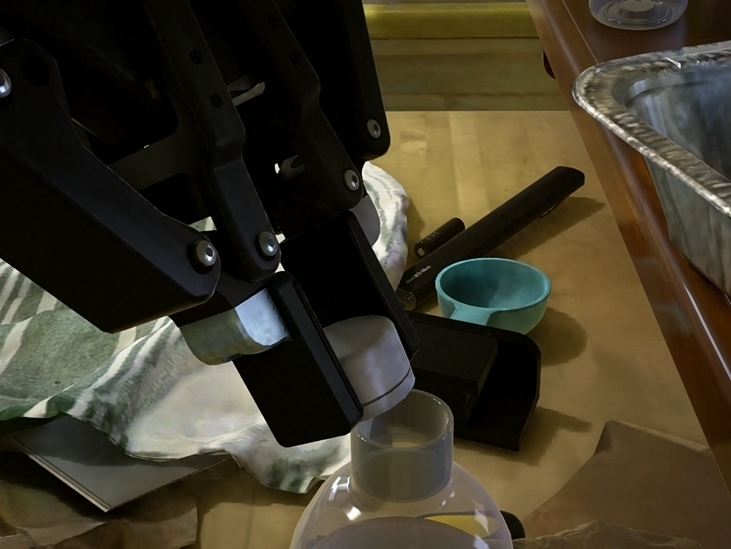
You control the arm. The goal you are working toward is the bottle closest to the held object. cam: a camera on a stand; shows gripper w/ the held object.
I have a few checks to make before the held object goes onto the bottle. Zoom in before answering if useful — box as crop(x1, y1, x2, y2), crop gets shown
crop(200, 219, 530, 549)
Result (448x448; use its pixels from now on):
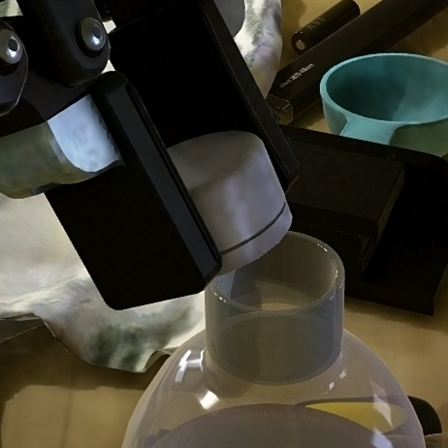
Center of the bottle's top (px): (274, 269)
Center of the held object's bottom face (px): (219, 243)
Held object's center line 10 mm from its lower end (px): (199, 191)
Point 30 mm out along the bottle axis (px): (275, 128)
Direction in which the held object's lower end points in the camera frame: [0.34, 0.90, 0.28]
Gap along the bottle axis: 14.6 mm
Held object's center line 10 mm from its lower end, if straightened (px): (218, 193)
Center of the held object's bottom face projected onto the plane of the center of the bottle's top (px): (221, 311)
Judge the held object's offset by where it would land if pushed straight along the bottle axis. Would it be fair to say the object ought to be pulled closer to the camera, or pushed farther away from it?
pushed
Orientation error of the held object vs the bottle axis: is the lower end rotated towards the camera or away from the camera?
Towards
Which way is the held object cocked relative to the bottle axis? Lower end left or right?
Right
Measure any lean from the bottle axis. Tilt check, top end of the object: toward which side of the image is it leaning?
Left
